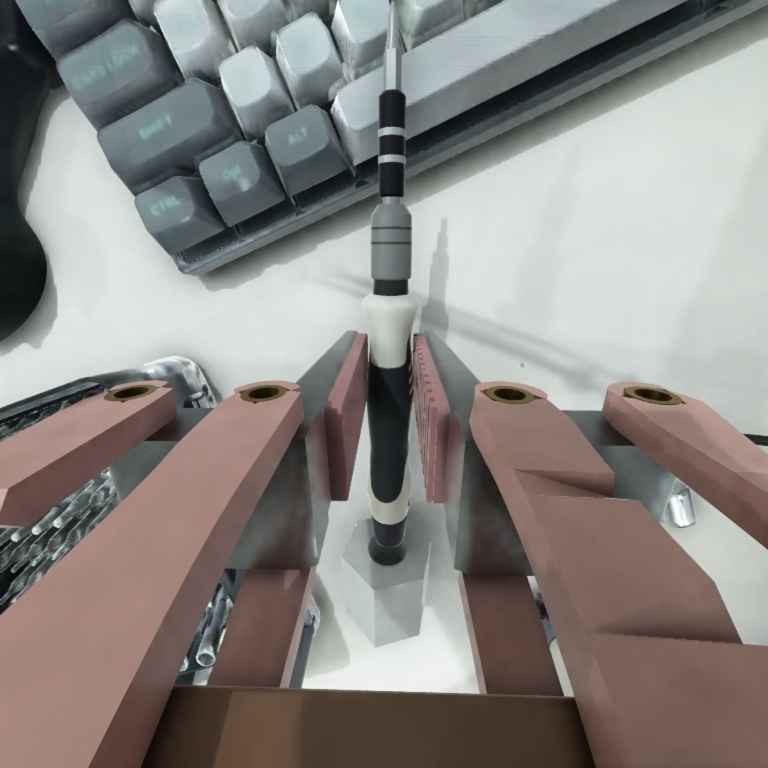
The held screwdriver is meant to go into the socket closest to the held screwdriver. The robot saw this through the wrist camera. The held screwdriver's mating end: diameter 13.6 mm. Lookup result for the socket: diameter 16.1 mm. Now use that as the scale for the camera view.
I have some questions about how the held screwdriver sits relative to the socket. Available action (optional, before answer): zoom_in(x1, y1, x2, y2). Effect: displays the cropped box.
zoom_in(310, 420, 500, 610)
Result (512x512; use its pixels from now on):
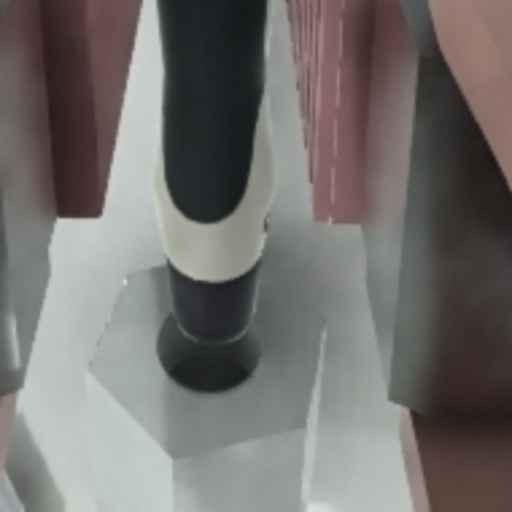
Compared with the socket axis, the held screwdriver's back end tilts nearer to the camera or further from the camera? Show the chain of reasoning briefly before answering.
If it were straight, the held screwdriver would be seen about 39° from end-on
It's seen about 43° from end-on
Its back end leans 43 - 39 = 4° further from the camera, so its leading end points nearer to the camera
=> further
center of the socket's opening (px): (209, 342)
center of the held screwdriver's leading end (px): (213, 323)
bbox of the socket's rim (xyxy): [156, 297, 262, 392]
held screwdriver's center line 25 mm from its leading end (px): (214, 185)
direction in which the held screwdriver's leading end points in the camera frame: [0.00, 0.92, 0.38]
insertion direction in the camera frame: [0.00, 0.90, 0.44]
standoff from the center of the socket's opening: 4.8 mm
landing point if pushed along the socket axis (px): (212, 345)
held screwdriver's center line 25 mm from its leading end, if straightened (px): (213, 194)
